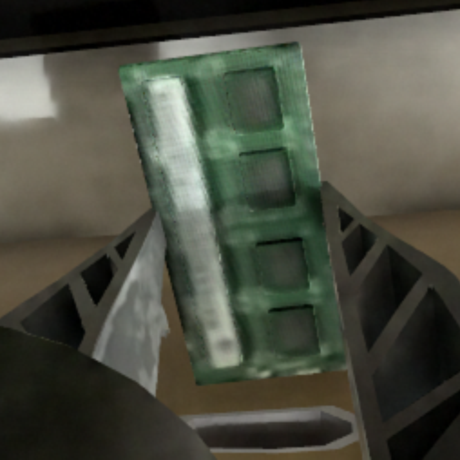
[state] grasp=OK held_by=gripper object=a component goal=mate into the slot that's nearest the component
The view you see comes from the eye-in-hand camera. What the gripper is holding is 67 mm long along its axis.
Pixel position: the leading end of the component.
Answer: (271, 376)

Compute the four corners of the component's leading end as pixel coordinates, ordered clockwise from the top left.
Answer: (196, 382), (347, 366), (347, 370), (196, 386)

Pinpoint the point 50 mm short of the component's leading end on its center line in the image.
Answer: (226, 147)

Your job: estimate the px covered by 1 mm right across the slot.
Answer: 5.3

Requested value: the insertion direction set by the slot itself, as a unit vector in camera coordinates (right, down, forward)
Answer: [0.09, 0.93, 0.35]

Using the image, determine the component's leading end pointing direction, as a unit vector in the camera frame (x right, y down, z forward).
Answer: [0.14, 0.89, 0.44]

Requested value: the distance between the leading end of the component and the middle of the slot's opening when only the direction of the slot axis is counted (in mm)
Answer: 10.7 mm

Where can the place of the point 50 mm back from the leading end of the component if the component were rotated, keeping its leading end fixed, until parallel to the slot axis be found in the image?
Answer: (244, 132)

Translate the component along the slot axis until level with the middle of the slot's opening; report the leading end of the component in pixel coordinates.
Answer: (276, 422)

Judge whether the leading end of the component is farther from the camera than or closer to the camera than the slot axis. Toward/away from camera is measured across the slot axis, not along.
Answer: Farther

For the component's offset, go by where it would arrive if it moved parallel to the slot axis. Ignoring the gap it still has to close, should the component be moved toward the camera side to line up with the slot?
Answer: Yes

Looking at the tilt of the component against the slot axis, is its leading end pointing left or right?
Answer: Right

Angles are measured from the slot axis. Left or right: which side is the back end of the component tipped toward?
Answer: Left

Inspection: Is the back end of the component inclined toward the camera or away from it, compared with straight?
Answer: The back end is inclined 5.3° toward the camera.

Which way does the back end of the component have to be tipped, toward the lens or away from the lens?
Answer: Away from the lens

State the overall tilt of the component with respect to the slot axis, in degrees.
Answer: 6.4 degrees
